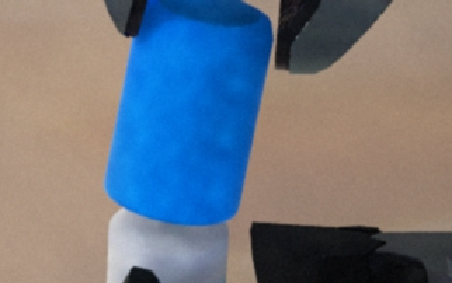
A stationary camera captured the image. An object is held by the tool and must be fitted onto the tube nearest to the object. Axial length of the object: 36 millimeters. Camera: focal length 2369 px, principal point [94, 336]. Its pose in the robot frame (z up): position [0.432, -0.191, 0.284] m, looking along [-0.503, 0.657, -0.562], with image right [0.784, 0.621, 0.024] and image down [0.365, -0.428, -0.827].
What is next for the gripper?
Tilt the object's upper end 8° left and 8° to the near side, pivoting on its lower end. Then push it straight on.
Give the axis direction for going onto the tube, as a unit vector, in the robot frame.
[0.00, 0.00, -1.00]
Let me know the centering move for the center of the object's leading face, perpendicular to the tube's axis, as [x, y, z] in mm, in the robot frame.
[-0.2, 0.1, 0.0]
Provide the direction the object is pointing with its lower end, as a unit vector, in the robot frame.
[-0.03, -0.20, -0.98]
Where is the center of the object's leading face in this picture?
[171, 196]
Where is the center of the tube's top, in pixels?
[169, 224]
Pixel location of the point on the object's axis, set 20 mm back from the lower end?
[191, 93]
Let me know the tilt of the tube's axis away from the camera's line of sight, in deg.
59
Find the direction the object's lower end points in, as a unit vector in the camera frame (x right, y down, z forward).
[-0.17, 0.88, 0.44]
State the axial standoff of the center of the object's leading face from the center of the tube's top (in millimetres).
6.0
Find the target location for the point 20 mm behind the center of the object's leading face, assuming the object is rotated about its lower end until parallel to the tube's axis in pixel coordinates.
[175, 98]
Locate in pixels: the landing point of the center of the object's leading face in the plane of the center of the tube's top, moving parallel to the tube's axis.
[169, 225]
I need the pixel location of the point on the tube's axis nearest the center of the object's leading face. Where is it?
[170, 195]
